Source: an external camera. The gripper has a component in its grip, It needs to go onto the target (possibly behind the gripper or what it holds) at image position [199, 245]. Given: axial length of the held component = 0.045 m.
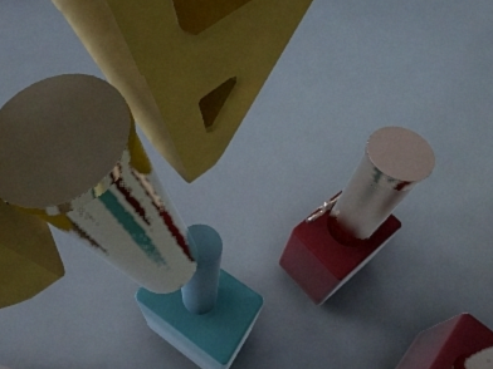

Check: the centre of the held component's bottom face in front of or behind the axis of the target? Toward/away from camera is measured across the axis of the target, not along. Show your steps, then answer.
Leading end at (165, 259), target at (199, 245)
Gap along the axis ≈ 3.1 mm
Pushed straight on, it lands at (166, 264)
Its miss has a component of 14.8 px toward the viewer
Scale that way ≈ 4.92 px/mm
Offset = 14.8 / 4.92 = 3.0 mm
Answer: in front

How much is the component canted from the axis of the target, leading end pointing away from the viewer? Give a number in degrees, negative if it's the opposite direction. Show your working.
Leading end at (165, 259)
30 mm back along its center line: (109, 196)
If it were straight, that would be at (148, 177)
The difference has a component of 12.8 px toward the viewer
At about 6.89 px/mm, that's 12.8 / 6.89 = 1.9 mm
Its back end leans asin(1.9 / 30) = 4° that way, so its leading end points away from the viewer
Answer: 4

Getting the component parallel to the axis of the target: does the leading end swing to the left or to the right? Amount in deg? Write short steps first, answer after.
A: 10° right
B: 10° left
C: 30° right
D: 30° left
Leading end at (165, 259)
30 mm back along its center line: (109, 196)
If it were straight, that would be at (148, 177)
The difference has a component of 40.2 px to the left
At about 8.07 px/mm, that's 40.2 / 8.07 = 5.0 mm
Its back end leans asin(5.0 / 30) = 10° that way, so its leading end points to the right
Answer: B

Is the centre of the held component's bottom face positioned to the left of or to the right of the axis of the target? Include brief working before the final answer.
Leading end at (165, 259), target at (199, 245)
Gap along the axis ≈ 3.1 mm
Pushed straight on, it lands at (166, 264)
Its miss has a component of 34.6 px to the left
Scale that way ≈ 5.13 px/mm
Offset = 34.6 / 5.13 = 6.7 mm
Answer: left
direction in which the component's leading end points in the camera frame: [0.13, 0.49, 0.86]
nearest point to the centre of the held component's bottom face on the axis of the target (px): (199, 239)
